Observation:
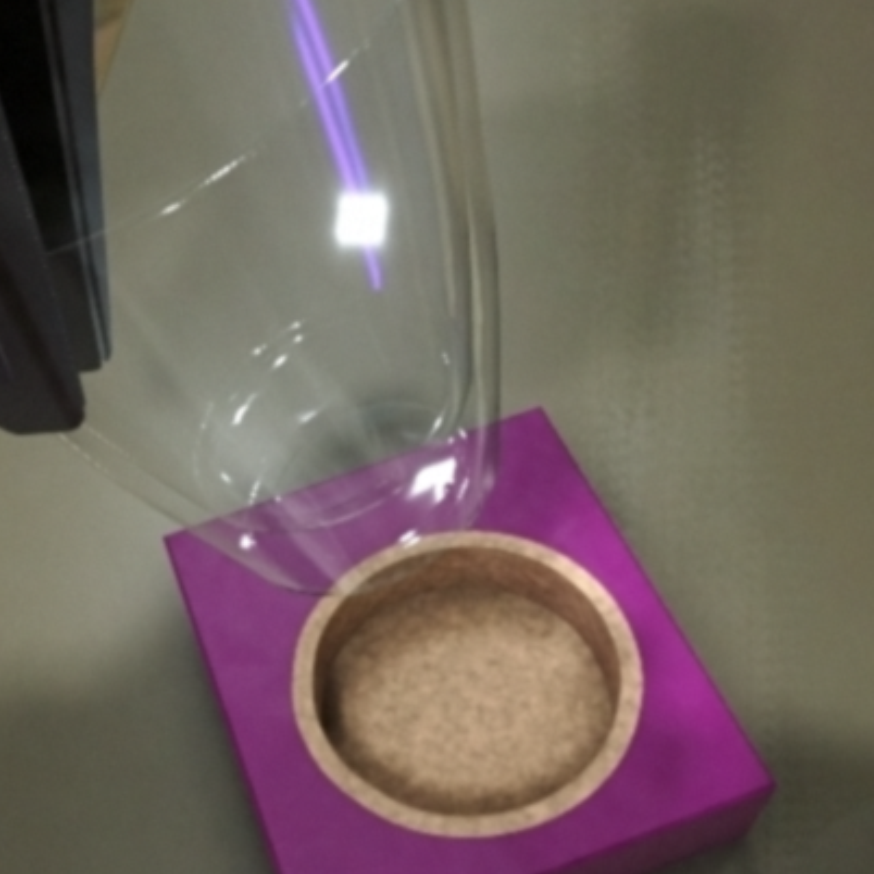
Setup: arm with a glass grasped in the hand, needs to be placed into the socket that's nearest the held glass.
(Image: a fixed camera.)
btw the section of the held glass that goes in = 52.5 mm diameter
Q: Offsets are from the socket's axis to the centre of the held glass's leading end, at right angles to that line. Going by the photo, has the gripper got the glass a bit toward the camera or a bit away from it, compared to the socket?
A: A bit away from the camera, 18 mm.
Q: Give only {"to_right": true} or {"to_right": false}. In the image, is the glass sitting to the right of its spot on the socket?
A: {"to_right": false}
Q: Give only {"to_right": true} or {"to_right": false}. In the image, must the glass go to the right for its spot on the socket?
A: {"to_right": true}
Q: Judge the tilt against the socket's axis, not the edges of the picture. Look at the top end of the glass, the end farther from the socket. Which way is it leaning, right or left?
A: Left
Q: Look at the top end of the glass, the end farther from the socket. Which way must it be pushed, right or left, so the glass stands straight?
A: Right
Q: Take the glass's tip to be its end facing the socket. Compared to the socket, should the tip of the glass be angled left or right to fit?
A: Left.
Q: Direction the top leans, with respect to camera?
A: Away from the camera.
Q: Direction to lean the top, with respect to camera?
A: Toward the camera.
